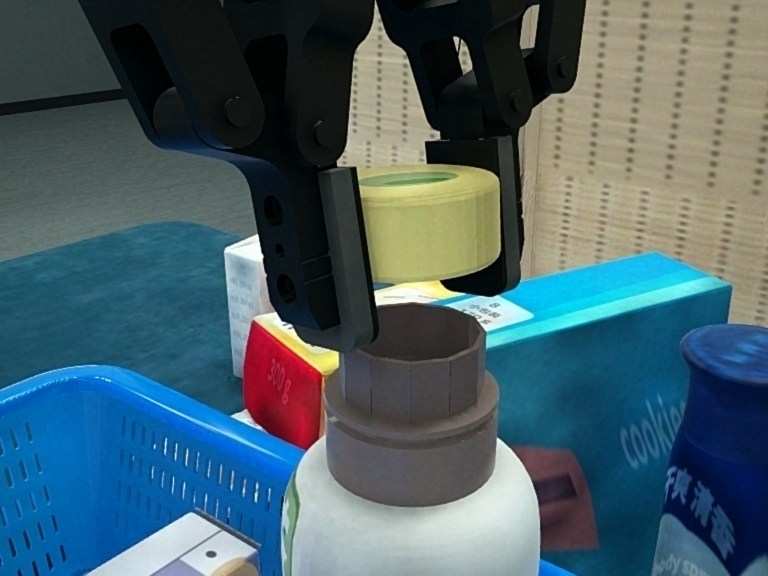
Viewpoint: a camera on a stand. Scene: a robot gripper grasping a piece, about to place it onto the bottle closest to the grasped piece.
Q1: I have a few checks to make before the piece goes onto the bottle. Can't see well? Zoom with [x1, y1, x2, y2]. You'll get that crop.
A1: [290, 130, 600, 440]
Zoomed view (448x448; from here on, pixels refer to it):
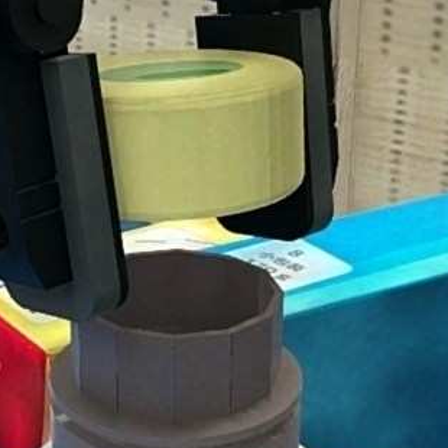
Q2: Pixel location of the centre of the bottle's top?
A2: (175, 290)
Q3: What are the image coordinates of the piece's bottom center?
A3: (174, 184)
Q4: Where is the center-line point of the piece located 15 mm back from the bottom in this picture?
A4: (170, 90)
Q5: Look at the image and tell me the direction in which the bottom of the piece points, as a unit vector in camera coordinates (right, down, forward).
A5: [0.06, 0.95, 0.31]
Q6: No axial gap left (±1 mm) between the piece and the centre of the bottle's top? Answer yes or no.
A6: No
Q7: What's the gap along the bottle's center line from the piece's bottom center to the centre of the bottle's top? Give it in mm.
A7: 17.8 mm
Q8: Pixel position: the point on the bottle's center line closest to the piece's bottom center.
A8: (176, 186)
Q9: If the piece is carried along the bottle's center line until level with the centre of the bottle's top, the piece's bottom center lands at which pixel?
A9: (173, 288)
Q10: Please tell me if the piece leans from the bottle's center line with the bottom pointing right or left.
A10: Right
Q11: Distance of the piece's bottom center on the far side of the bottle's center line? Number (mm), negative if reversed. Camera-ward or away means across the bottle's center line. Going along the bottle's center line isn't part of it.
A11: 0.6
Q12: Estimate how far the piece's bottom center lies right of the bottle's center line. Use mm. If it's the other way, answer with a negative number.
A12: -0.3
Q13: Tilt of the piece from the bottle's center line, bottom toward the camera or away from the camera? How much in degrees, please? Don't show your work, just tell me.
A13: Toward, 3.8°
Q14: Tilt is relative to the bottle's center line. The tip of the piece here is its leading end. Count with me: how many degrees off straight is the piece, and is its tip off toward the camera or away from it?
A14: 3.8 degrees, toward the camera.
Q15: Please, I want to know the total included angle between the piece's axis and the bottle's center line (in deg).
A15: 5.0°
